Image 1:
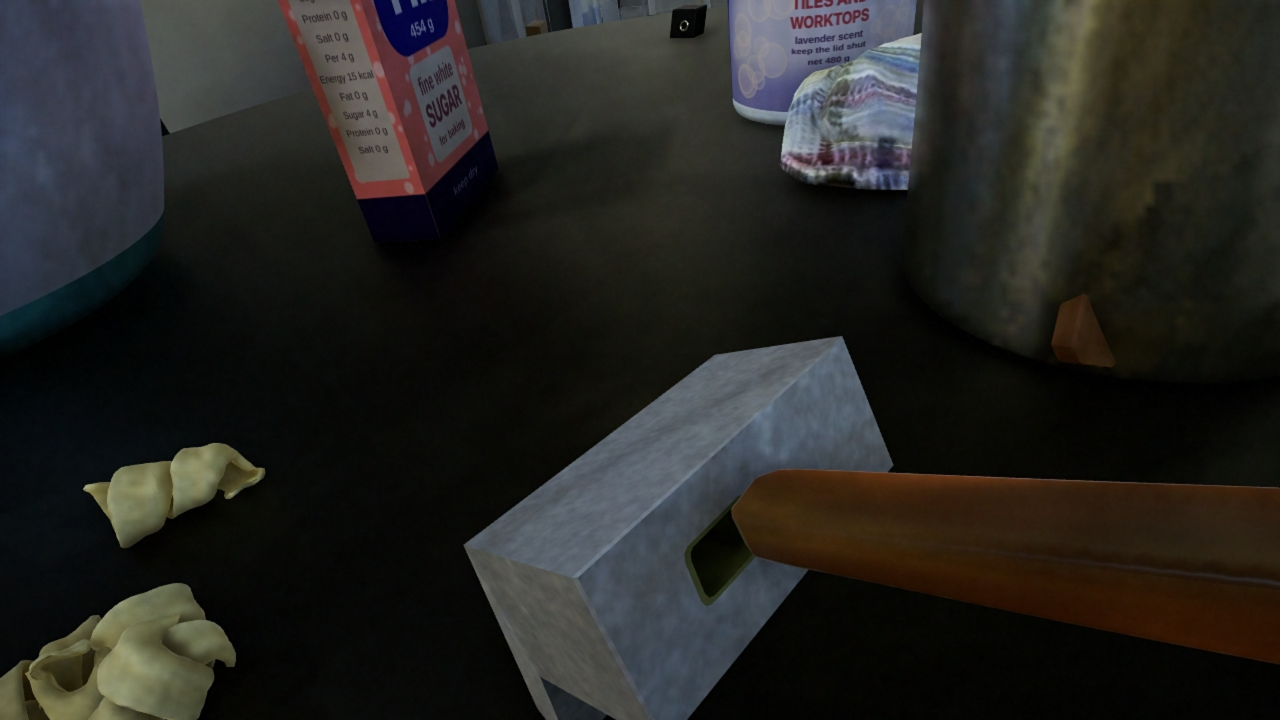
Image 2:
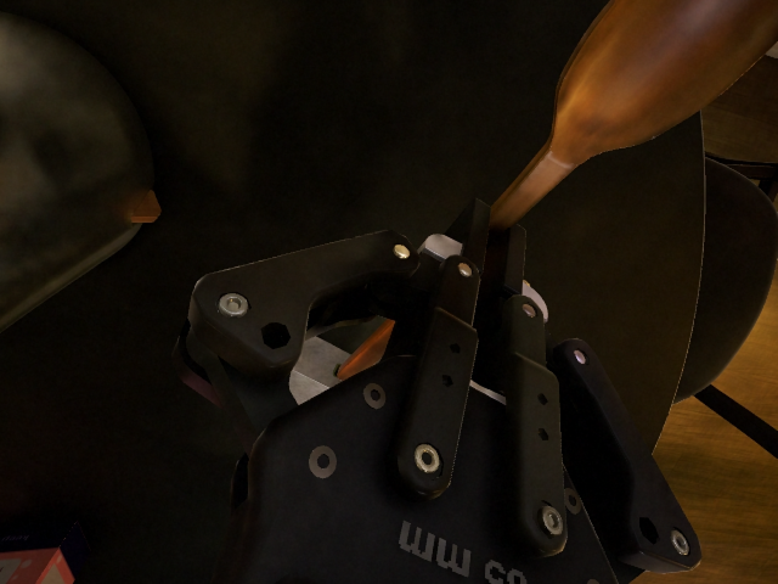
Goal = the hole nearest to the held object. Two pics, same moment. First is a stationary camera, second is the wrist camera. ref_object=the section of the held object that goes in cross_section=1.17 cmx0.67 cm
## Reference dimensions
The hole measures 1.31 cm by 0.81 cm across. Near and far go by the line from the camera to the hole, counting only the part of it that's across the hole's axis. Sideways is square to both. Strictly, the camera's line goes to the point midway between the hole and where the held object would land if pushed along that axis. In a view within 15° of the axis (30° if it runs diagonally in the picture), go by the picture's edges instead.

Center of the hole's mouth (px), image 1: (725,548)
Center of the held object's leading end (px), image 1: (749,509)
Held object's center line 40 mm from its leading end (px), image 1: (1093,553)
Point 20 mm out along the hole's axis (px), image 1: (846,569)
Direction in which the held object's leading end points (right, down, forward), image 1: [-0.62, 0.08, 0.78]
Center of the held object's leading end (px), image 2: (344,377)
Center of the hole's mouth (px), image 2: (345,374)
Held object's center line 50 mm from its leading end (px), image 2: (387,332)
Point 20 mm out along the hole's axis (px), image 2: (361,359)
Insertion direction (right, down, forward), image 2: [-0.48, 0.54, 0.70]
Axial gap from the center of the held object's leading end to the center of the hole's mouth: 6.1 mm
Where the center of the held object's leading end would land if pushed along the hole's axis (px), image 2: (339,381)
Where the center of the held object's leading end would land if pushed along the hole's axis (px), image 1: (717,506)
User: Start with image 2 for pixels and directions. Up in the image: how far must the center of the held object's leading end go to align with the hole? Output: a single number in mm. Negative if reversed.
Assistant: +0.5
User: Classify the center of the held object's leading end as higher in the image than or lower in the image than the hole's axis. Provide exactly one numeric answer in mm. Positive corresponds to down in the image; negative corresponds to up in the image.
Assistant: +0.5
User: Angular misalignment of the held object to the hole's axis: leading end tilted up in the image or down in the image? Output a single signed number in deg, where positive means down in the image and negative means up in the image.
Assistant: +1
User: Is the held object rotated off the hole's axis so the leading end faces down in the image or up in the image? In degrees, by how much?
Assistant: Down, 1°
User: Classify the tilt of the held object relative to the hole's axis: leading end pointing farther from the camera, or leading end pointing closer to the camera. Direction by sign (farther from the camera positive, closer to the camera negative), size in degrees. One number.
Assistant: -1
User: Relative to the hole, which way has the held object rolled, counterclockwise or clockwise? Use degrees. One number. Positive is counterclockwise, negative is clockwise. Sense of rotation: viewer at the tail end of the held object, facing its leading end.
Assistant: +6
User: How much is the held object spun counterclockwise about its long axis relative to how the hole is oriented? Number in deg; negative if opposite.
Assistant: +6
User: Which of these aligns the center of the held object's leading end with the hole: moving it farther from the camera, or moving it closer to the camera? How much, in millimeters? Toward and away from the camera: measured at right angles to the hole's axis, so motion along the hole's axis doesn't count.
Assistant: Farther, 6.1 mm
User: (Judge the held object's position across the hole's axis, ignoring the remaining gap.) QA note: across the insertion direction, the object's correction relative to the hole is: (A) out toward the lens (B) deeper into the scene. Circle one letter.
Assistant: B
